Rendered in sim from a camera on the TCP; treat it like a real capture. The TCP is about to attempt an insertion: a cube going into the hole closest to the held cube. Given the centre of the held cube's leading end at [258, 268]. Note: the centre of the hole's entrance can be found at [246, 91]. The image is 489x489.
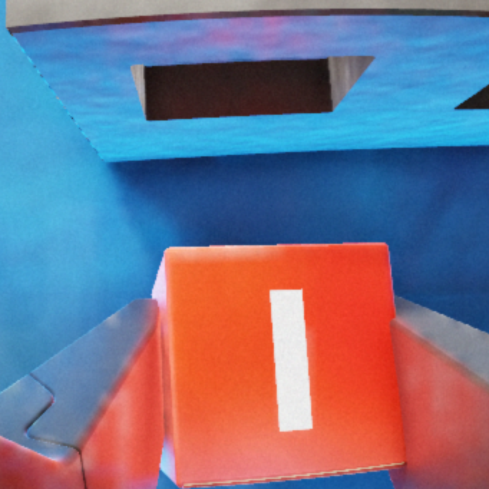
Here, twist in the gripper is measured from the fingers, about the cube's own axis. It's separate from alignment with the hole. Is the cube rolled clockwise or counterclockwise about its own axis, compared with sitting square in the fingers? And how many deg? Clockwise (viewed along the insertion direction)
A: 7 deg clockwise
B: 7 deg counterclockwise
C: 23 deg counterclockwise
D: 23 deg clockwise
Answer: A
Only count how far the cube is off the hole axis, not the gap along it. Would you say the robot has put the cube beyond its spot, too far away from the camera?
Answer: No
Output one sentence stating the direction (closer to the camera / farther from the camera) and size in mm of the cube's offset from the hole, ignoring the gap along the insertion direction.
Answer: The cube is 5.6 mm closer to the camera.
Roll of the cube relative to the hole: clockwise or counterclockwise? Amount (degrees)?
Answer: Clockwise, 7 deg
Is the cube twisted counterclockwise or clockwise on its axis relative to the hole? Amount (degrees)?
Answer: Clockwise, 7 deg
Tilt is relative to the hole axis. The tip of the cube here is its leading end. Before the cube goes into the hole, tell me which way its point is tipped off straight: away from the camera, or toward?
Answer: Away
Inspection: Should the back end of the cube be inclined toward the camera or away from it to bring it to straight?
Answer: The back end should be inclined 11° away from the camera.
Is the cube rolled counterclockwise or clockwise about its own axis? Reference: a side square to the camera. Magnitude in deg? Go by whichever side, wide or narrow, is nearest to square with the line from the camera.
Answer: Clockwise, 12 deg
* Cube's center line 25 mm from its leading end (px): [269, 438]
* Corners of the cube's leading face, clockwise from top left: [164, 245], [389, 240], [325, 284], [151, 289]
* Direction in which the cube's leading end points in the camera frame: [-0.06, -0.97, 0.25]
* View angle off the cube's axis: 78 deg
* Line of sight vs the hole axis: 75 deg
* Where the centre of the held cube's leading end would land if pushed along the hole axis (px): [245, 82]
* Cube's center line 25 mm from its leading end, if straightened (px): [268, 435]
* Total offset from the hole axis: 5.6 mm
